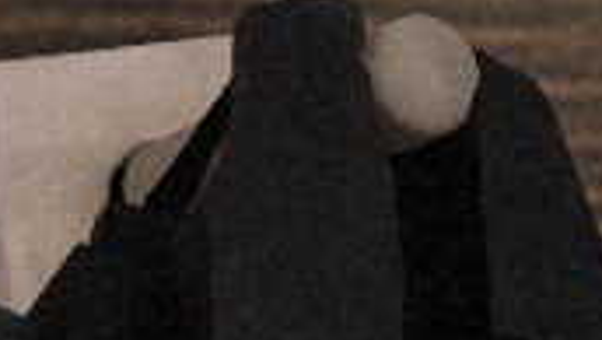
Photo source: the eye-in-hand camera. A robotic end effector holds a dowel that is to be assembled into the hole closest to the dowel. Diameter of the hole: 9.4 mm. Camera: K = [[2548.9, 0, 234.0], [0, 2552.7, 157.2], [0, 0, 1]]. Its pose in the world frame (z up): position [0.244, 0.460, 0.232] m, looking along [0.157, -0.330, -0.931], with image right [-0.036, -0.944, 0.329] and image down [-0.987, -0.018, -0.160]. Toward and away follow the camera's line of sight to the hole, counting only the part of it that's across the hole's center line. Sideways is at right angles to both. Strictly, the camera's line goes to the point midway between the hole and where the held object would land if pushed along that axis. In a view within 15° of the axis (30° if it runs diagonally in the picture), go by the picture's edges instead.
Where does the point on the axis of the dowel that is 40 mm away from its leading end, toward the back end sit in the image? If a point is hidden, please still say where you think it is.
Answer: [367, 93]

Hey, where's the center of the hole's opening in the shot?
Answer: [163, 195]

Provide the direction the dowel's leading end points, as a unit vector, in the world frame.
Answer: [-0.04, 0.07, -1.00]

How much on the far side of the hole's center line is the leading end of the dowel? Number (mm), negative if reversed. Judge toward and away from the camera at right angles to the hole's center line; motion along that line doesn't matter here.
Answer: 0

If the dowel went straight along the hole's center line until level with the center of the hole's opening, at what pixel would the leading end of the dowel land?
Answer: [159, 196]

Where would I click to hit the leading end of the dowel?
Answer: [170, 190]

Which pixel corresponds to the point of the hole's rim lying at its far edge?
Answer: [209, 172]

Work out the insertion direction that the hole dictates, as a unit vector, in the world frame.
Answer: [0.00, 0.00, -1.00]

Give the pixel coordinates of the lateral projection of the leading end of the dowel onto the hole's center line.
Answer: [173, 190]

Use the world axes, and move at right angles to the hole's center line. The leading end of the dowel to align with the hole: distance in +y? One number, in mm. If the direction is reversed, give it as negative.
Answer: 0

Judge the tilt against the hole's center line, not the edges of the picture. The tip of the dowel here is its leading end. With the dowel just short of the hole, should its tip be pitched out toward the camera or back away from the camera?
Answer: Back away from the camera

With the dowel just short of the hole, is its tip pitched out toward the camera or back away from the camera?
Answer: Out toward the camera

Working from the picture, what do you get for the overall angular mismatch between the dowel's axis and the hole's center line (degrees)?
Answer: 5°
